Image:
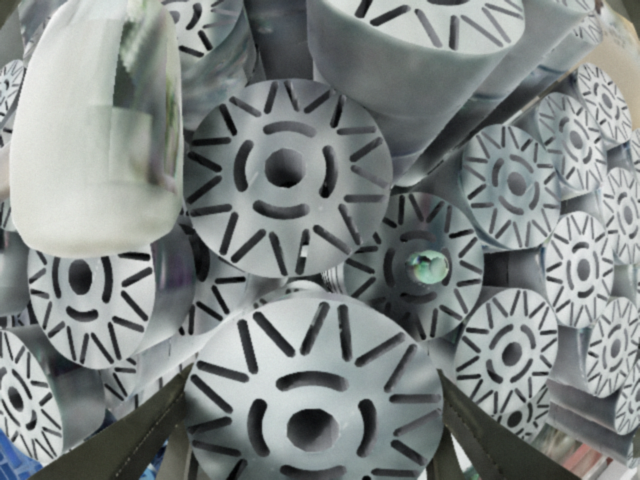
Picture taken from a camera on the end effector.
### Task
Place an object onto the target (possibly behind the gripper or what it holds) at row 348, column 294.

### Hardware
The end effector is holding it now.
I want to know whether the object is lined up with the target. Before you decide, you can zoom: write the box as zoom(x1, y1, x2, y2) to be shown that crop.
zoom(160, 200, 440, 480)
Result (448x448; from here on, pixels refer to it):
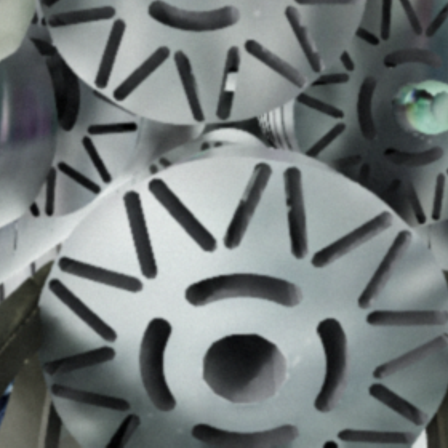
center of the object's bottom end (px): x=247, y=293
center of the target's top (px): x=215, y=237
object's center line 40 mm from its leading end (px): x=244, y=368
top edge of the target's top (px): x=215, y=139
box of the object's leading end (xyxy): [101, 144, 395, 416]
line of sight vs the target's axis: 15 degrees
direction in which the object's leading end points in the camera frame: [0.00, 0.11, 0.99]
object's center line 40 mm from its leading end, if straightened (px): x=247, y=372
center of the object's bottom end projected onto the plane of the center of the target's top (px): x=247, y=231

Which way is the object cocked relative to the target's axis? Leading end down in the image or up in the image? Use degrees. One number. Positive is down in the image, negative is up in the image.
1

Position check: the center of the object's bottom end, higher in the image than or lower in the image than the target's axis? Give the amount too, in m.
higher, 0.0027 m

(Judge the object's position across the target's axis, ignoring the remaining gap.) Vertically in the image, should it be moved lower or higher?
Lower
